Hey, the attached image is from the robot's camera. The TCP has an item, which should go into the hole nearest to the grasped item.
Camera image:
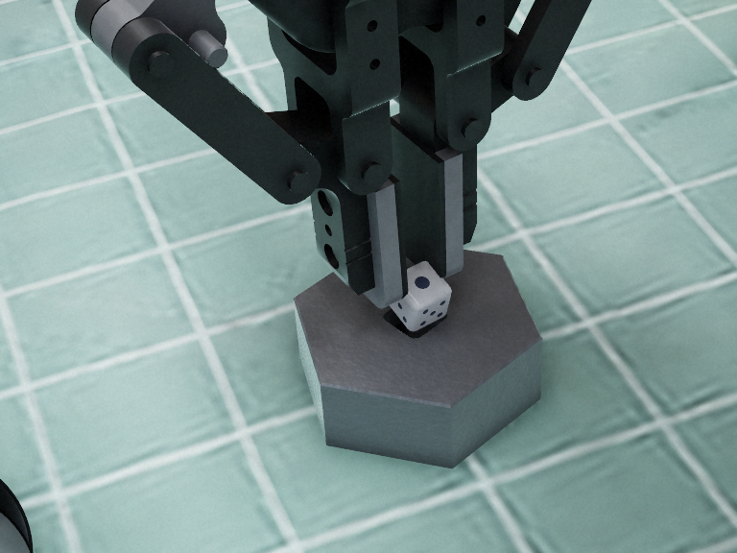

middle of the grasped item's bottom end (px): (416, 309)
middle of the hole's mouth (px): (415, 316)
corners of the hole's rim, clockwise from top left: (379, 316), (415, 292), (450, 315), (415, 340)
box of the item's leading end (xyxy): [384, 283, 448, 336]
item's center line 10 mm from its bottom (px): (421, 286)
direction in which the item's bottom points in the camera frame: [-0.10, 0.58, 0.81]
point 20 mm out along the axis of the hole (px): (412, 254)
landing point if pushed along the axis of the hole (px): (416, 315)
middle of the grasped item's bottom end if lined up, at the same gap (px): (414, 309)
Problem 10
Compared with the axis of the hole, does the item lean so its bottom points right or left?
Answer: left
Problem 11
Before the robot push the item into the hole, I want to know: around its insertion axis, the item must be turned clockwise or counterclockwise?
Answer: Counterclockwise
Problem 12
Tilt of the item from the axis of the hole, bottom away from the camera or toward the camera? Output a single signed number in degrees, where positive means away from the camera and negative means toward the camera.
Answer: 13
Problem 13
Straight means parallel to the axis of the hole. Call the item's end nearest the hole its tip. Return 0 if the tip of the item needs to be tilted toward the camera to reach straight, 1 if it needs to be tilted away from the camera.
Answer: 0
